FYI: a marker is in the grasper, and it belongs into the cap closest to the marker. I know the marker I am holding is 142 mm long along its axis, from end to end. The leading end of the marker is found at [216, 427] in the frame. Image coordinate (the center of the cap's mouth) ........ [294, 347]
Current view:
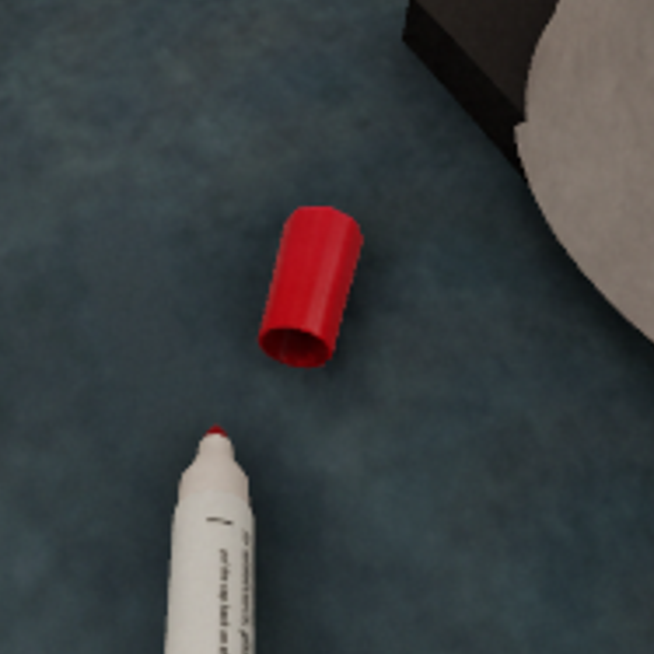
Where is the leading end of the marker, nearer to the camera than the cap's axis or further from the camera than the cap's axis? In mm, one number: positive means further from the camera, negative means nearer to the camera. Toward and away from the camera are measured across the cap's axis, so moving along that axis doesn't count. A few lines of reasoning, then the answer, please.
Leading end at [216, 427], cap at [294, 347]
Gap along the axis ≈ 19.0 mm
Pushed straight in, it lands at [237, 350]
Its miss has a component of 16.9 px further from the camera
Scale that way ≈ 2.59 px/mm
Offset = 16.9 / 2.59 = 6.5 mm
=> 6.5
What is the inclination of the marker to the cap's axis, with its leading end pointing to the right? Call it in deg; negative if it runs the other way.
-9
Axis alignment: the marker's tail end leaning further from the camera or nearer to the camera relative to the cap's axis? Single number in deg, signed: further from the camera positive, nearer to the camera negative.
-23
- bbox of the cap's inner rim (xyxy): [262, 328, 327, 366]
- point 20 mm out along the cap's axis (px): [273, 431]
